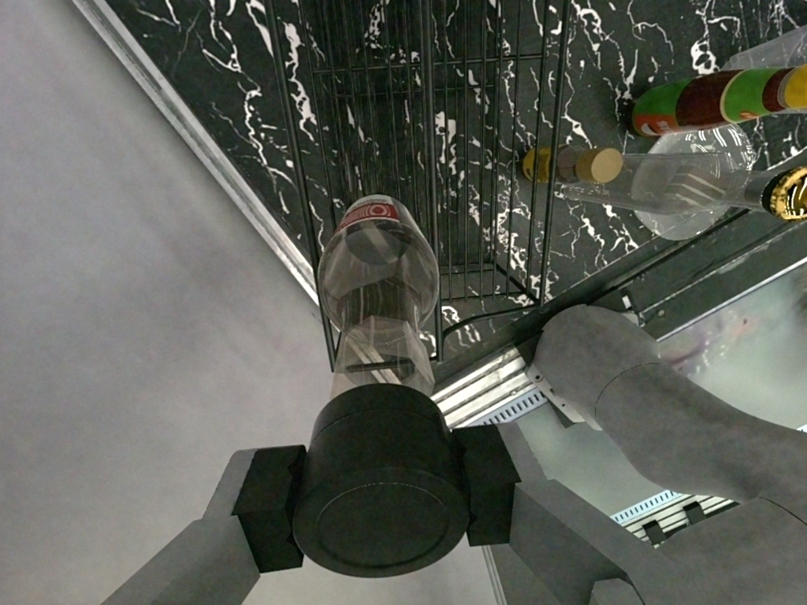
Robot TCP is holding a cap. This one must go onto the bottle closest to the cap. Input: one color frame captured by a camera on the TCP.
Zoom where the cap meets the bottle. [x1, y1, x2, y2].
[230, 240, 530, 540]
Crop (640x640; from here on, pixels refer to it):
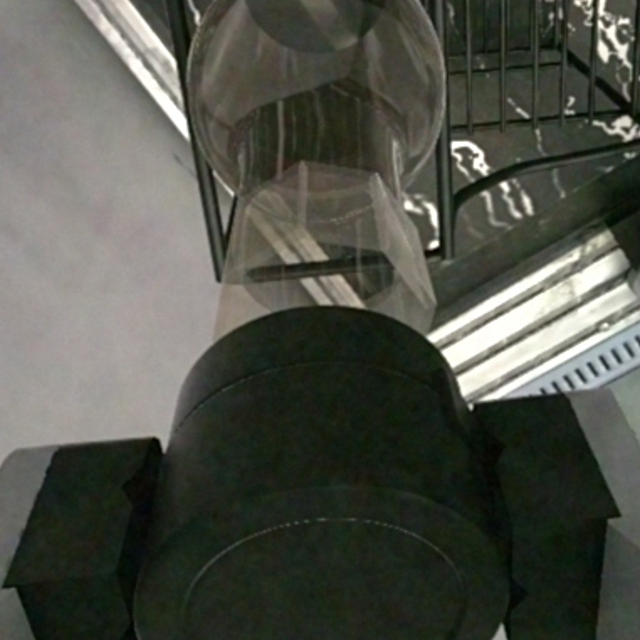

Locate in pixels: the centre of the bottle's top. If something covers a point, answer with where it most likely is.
[323, 327]

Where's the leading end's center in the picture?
[320, 417]

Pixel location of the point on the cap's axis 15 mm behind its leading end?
[323, 534]

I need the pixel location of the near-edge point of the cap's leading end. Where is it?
[318, 301]

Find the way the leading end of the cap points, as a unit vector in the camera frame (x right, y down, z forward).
[-0.08, -0.42, 0.90]

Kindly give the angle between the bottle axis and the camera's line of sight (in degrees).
37

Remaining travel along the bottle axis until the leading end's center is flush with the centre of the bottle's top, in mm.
10.8 mm

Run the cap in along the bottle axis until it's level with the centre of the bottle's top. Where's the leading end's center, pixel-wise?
[319, 355]

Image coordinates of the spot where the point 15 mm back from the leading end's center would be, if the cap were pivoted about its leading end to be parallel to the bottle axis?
[322, 530]

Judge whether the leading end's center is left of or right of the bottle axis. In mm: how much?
0.5 mm left

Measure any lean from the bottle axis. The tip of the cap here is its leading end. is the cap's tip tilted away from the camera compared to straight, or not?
no

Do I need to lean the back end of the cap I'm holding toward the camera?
Yes.

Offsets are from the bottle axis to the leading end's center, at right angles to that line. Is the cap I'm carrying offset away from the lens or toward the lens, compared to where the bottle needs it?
It's offset away from the lens.

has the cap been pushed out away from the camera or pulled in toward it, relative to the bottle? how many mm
pushed out away from the camera, 4.5 mm
